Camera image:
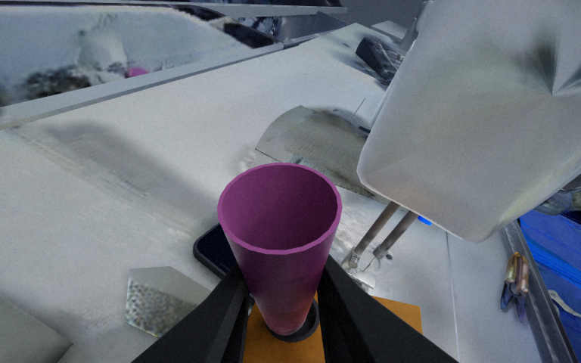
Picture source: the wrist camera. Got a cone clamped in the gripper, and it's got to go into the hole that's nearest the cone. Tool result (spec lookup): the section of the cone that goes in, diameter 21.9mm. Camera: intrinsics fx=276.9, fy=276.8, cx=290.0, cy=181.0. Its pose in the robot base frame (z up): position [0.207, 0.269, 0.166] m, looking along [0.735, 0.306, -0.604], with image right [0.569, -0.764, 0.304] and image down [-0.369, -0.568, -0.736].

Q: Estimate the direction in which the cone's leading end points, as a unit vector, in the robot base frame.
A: [0.23, -0.21, -0.95]

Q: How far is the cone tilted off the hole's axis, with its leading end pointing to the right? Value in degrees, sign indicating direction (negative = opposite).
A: -1

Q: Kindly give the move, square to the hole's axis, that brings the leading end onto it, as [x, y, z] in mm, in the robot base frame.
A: [5.7, 0.1, 0.7]

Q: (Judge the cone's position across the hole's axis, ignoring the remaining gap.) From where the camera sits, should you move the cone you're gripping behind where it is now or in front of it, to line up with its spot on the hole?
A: Behind

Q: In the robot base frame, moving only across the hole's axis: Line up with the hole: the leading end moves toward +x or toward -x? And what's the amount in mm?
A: 5.7 mm +x

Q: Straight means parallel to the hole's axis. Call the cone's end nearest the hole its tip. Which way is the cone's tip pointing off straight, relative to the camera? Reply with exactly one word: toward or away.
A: away

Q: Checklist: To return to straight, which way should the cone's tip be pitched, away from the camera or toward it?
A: The tip should be pitched 9° toward the camera.
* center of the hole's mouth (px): x=292, y=313
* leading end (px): x=285, y=317
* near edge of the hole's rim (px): x=294, y=338
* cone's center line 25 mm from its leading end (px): x=284, y=294
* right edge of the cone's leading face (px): x=303, y=315
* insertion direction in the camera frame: [0.03, 0.83, 0.55]
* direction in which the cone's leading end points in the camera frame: [0.00, 0.74, 0.68]
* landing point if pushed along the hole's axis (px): x=285, y=322
